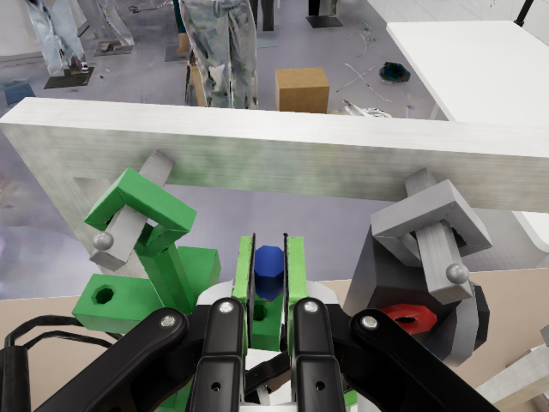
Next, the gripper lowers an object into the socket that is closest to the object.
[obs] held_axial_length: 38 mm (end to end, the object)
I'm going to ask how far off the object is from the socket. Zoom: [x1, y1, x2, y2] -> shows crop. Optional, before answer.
[230, 260, 330, 360]
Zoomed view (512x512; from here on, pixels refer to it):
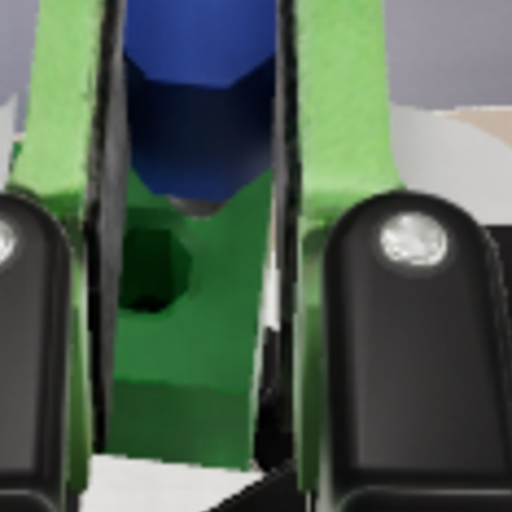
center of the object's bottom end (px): (198, 203)
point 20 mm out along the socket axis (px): (137, 164)
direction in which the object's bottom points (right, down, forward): [-0.01, 0.66, 0.75]
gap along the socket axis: 3 mm
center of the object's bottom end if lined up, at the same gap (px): (144, 247)
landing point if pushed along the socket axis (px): (199, 218)

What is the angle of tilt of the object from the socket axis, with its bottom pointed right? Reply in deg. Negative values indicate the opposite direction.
-1

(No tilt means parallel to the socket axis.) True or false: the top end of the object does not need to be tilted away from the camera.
False

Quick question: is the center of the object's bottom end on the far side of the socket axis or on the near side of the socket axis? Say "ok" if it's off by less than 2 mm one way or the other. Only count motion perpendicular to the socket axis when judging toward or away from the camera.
far side

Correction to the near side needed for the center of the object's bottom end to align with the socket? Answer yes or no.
yes
